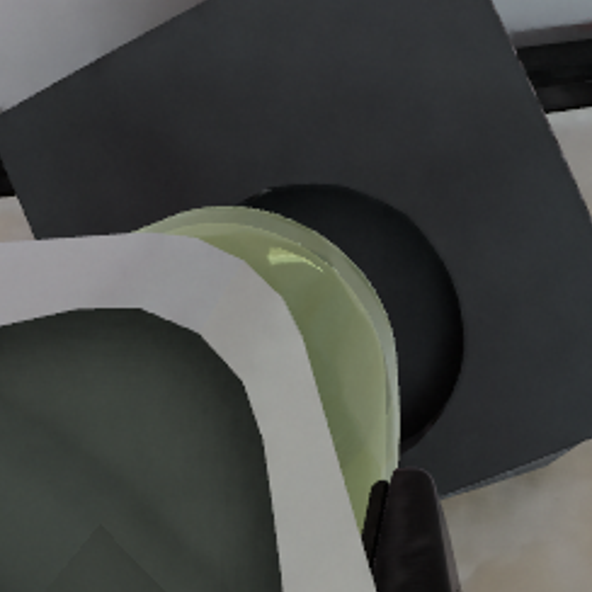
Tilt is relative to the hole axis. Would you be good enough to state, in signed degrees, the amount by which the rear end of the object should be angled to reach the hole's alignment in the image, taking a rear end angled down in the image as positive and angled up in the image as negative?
-11.7°
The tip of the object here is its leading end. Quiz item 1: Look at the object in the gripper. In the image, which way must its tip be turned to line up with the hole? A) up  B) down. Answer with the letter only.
B
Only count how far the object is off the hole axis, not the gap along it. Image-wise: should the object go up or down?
Down
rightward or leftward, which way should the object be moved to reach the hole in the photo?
rightward
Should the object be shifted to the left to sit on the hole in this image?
No
